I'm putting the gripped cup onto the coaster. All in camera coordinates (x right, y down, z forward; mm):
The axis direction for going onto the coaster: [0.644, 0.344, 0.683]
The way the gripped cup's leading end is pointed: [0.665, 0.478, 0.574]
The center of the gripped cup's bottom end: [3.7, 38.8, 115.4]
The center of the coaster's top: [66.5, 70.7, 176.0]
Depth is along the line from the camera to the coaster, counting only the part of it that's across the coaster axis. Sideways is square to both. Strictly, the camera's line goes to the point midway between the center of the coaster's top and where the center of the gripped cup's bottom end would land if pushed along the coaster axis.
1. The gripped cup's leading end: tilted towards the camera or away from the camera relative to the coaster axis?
towards
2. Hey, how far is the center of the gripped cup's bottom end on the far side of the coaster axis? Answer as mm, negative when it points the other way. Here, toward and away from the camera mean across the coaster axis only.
+4.1
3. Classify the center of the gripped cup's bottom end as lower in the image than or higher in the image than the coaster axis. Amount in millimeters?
higher, 0.3 mm
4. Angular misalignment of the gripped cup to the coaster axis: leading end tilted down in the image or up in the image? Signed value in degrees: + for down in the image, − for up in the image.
+9
